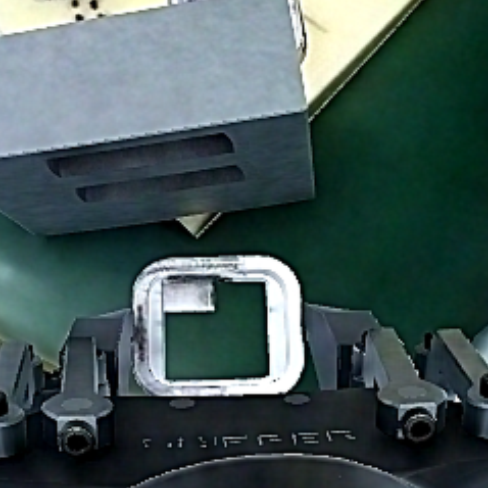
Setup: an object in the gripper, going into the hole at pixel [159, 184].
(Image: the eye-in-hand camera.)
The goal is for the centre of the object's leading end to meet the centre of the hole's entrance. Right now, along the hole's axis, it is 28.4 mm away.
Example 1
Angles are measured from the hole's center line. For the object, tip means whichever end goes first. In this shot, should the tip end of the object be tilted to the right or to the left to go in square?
It should be tilted to the left.

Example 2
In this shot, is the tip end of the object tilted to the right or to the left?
It's tilted to the right.

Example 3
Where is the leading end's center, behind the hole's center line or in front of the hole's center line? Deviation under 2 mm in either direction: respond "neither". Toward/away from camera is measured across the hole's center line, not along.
In front

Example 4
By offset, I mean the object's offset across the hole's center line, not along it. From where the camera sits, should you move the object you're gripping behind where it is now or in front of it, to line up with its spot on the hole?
Behind

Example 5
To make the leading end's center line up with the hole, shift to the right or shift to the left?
Left

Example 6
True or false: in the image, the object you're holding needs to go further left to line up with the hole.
True

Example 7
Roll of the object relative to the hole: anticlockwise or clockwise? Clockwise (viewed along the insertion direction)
Clockwise

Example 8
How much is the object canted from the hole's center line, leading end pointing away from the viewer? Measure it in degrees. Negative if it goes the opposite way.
-2

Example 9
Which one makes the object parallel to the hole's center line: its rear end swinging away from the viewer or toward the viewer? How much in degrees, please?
Toward, 2 degrees

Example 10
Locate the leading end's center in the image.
(215, 257)

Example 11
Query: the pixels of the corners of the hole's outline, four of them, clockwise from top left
(69, 188), (240, 163), (246, 180), (85, 203)

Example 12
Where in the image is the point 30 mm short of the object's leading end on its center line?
(218, 357)

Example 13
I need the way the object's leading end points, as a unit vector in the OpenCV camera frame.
[-0.02, -0.91, 0.41]

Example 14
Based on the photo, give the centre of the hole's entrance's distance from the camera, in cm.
25.4 cm

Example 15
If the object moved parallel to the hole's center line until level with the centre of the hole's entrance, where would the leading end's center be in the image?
(205, 168)
